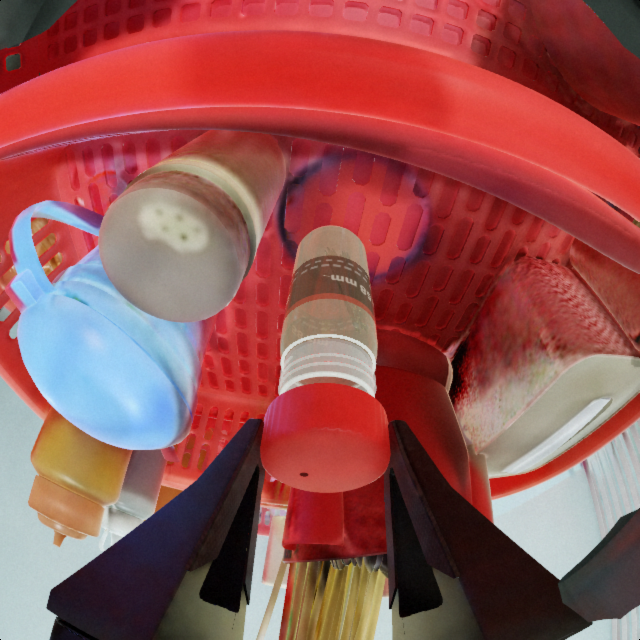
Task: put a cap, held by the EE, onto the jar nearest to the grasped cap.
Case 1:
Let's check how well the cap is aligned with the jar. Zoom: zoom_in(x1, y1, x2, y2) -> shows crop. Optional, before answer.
zoom_in(240, 320, 420, 500)
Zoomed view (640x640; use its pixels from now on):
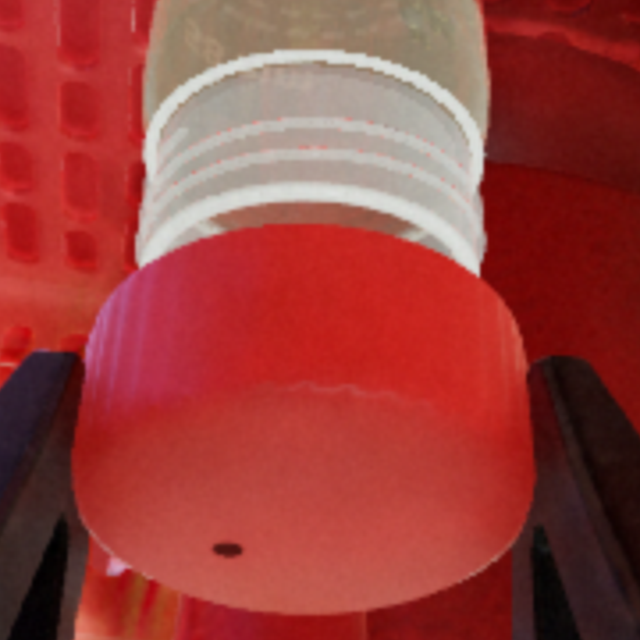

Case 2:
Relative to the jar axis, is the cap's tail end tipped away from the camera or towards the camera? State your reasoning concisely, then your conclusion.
Leading end at (305, 376)
10 mm back along its center line: (303, 460)
If it were straight, that would be at (302, 469)
The difference has a component of 7.6 px towards the camera
At about 3.95 px/mm, that's 7.6 / 3.95 = 1.9 mm
Its tail end leans asin(1.9 / 10) = 11° that way, so its leading end points away from the camera
Answer: towards

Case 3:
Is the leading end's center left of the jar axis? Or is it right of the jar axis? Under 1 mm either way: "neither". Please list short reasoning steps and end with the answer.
Leading end at (305, 376), jar at (309, 292)
Gap along the axis ≈ 8.4 mm
Pushed straight on, it lands at (308, 304)
Its miss has a component of 0.5 px left
Scale that way ≈ 9.89 px/mm
Offset = 0.5 / 9.89 = 0.1 mm
Answer: neither

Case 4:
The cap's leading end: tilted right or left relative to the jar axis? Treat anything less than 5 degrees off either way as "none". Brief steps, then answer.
Leading end at (305, 376)
10 mm back along its center line: (303, 460)
If it were straight, that would be at (302, 469)
The difference has a component of 1.0 px right
At about 10.82 px/mm, that's 1.0 / 10.82 = 0.1 mm
Its tail end leans asin(0.1 / 10) = 1° that way, so its leading end points left
Answer: none

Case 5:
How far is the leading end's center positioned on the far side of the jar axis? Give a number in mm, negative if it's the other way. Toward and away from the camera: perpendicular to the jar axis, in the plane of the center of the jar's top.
2.3

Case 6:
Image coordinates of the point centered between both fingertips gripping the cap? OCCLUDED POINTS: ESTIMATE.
(305, 397)

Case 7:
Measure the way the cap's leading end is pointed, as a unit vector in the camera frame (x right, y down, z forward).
[0.03, -0.54, 0.84]

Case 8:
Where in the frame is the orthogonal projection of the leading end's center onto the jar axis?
(306, 365)
